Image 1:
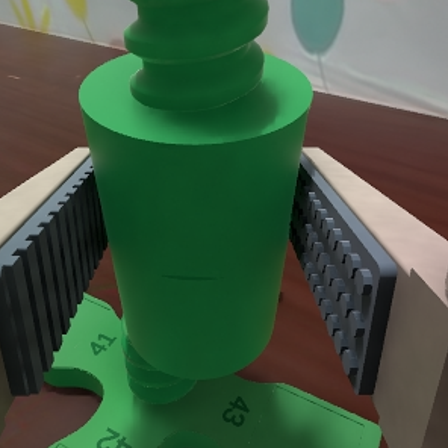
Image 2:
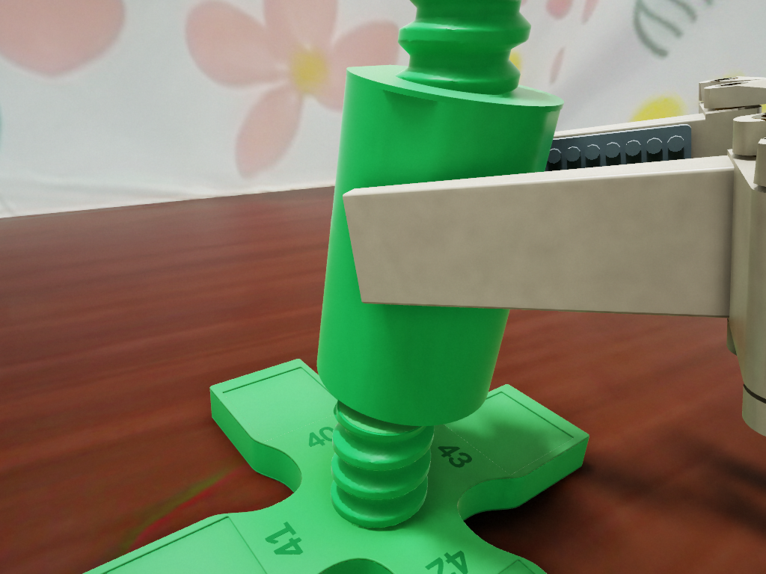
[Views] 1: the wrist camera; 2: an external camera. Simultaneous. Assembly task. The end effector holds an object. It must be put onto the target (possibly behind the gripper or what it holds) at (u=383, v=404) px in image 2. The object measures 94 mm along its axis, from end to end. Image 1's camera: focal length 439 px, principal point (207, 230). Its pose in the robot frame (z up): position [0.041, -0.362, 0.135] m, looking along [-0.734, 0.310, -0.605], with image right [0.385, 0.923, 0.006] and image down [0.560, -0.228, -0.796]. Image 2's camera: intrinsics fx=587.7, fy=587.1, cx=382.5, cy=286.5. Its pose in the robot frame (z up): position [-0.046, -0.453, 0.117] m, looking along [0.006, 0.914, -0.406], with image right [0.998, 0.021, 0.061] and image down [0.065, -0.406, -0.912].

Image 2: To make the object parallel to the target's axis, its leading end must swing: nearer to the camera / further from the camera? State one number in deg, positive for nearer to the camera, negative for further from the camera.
+2
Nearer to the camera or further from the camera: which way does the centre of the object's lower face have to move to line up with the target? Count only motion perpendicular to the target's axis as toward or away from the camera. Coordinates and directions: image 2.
Nearer
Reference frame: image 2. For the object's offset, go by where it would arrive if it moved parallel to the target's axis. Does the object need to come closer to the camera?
Yes.
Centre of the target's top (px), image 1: (158, 319)
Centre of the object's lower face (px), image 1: (200, 311)
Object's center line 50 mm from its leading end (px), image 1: (197, 163)
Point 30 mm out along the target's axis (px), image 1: (151, 237)
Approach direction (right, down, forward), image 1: [-0.01, 0.80, 0.60]
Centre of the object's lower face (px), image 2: (403, 368)
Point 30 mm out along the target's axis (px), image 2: (392, 284)
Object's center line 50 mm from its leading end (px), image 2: (439, 168)
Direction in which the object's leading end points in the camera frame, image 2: [-0.13, 0.89, 0.44]
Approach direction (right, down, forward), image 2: [-0.06, 0.91, 0.41]
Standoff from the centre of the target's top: 2.9 mm
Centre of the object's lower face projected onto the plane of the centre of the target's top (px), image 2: (402, 379)
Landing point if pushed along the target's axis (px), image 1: (200, 318)
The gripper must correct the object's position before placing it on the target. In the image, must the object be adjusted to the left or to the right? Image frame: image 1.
To the left
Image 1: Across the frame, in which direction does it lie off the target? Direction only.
right
